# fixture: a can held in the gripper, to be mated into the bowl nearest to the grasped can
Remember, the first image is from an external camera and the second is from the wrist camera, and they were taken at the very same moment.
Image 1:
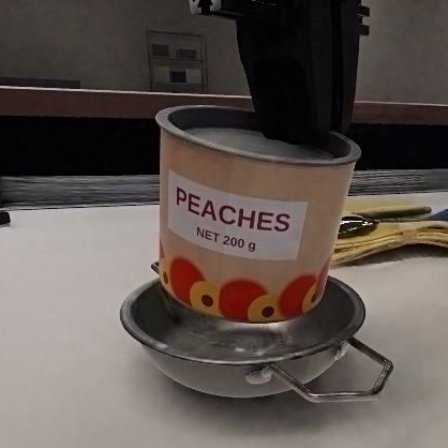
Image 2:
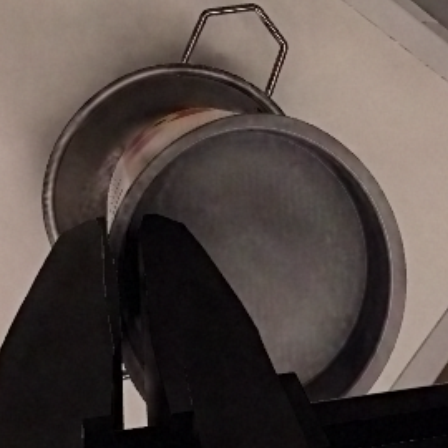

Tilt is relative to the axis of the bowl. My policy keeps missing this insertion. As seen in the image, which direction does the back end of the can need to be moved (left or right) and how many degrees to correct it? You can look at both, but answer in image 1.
Left, 7.1 degrees
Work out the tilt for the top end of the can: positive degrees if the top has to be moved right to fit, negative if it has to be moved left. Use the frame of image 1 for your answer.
-7.1°
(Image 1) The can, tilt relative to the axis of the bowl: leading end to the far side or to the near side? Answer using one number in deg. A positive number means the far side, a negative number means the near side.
8.8
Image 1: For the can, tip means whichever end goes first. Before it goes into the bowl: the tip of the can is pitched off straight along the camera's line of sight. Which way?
Away from the lens
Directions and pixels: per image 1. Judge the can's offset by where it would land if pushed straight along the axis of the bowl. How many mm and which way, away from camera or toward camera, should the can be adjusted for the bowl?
7.0 mm away from the camera.
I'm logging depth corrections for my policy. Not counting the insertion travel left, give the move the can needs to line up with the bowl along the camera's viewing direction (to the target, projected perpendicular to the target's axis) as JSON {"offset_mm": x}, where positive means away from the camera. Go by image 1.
{"offset_mm": 7.0}
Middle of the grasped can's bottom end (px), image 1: (244, 276)
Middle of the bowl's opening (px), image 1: (246, 300)
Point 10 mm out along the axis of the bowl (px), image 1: (246, 277)
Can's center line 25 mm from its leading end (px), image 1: (251, 216)
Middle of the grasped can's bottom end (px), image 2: (201, 203)
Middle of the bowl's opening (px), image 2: (179, 197)
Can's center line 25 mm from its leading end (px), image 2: (221, 227)
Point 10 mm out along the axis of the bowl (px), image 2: (182, 210)
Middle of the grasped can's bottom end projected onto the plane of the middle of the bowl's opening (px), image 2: (195, 187)
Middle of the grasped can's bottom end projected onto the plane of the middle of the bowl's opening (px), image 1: (244, 307)
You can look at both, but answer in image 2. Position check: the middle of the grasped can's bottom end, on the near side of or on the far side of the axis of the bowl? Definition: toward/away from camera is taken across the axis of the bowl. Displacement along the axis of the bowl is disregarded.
Near side
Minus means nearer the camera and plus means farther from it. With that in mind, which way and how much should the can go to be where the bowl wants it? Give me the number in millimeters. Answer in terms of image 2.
+1.5 mm
